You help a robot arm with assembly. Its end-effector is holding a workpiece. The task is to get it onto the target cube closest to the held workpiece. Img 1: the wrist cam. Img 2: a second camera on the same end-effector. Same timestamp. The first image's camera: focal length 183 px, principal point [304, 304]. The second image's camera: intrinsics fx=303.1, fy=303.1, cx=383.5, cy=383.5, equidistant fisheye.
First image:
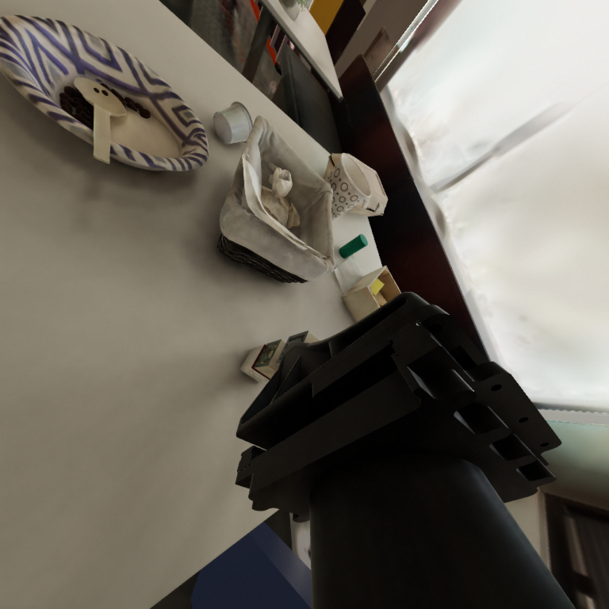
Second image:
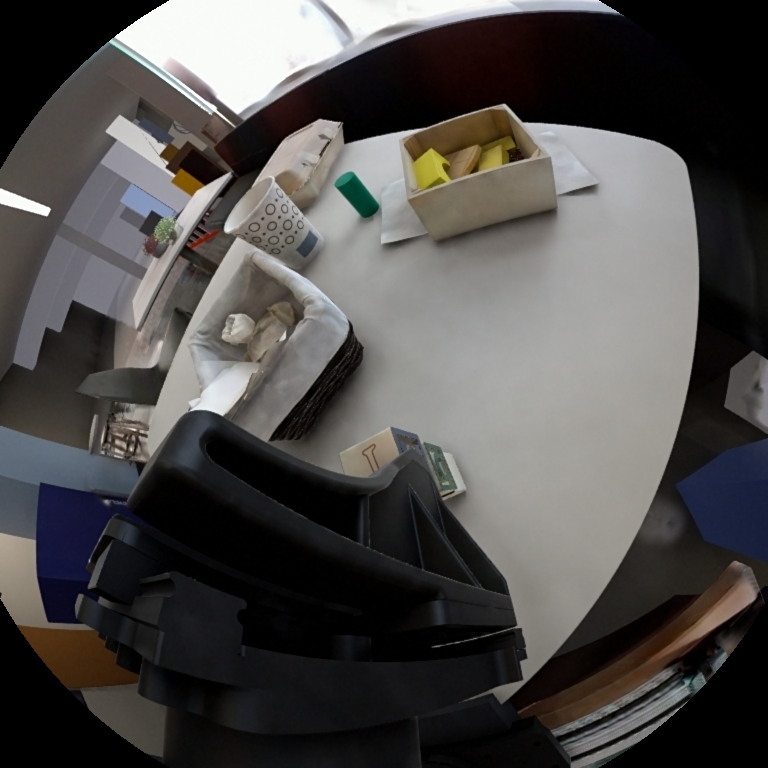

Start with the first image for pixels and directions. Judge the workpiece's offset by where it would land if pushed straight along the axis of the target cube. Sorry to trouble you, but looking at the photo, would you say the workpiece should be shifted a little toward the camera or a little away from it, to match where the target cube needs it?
toward
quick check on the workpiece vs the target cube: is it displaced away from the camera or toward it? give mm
away from the camera, 2.4 mm
